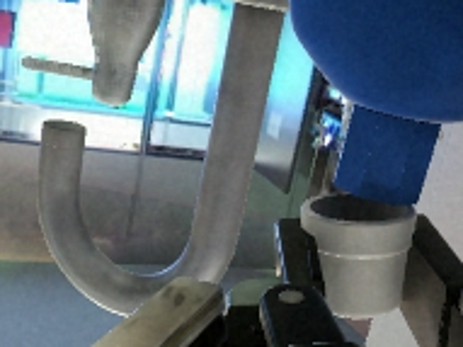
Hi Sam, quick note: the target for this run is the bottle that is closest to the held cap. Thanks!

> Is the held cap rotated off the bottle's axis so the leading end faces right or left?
left
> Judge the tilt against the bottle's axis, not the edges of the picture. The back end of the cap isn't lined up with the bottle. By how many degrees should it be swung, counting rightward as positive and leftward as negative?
-11°
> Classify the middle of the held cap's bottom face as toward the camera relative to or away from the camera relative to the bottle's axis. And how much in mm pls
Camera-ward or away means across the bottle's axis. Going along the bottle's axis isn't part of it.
Can't tell exactly from this view: probably between 11 mm toward and 0 mm. A closer look or another angle would help.
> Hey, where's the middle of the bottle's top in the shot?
x=374, y=191
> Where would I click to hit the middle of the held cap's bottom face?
x=358, y=207
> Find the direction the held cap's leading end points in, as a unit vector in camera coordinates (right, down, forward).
[-0.02, -0.95, -0.32]
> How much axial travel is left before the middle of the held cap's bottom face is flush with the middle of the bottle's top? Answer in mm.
4 mm
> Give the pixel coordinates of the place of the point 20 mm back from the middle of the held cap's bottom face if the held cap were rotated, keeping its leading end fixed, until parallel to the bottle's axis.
x=336, y=287
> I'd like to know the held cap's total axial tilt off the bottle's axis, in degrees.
12°
